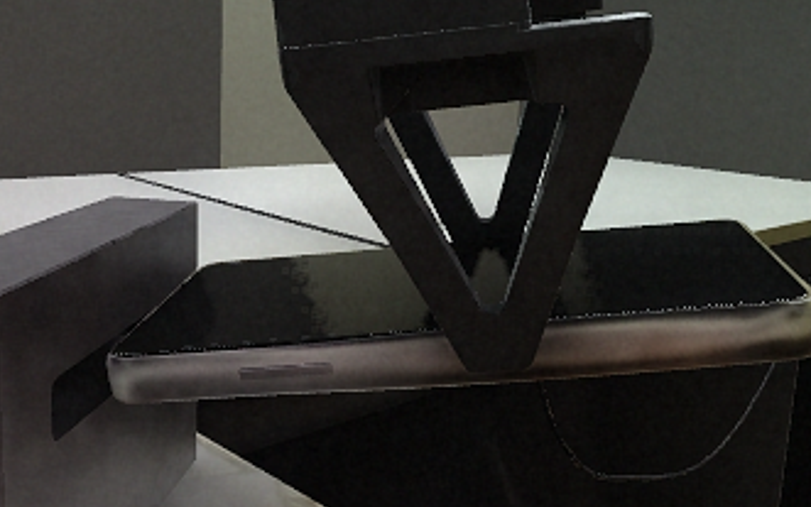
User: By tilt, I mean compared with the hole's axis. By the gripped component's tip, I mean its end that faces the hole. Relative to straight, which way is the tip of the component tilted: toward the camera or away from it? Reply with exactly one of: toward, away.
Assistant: away

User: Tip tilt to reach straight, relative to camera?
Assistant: 4° toward the camera.

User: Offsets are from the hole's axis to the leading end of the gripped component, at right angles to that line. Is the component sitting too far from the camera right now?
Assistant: Yes

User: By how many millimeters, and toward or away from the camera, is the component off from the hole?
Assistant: 17.5 mm away from the camera.

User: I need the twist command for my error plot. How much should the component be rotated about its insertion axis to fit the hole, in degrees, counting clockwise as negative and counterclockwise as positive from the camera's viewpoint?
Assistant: -5°

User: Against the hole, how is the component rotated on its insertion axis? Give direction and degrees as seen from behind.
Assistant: Anticlockwise 5°

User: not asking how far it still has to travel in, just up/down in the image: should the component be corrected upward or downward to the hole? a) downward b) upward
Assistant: a

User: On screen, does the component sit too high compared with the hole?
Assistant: Yes

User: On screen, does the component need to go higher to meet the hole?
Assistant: No

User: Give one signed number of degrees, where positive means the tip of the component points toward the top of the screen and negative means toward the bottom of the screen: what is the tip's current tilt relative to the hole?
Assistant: -8

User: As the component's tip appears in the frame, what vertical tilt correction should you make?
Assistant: Tip tilted up
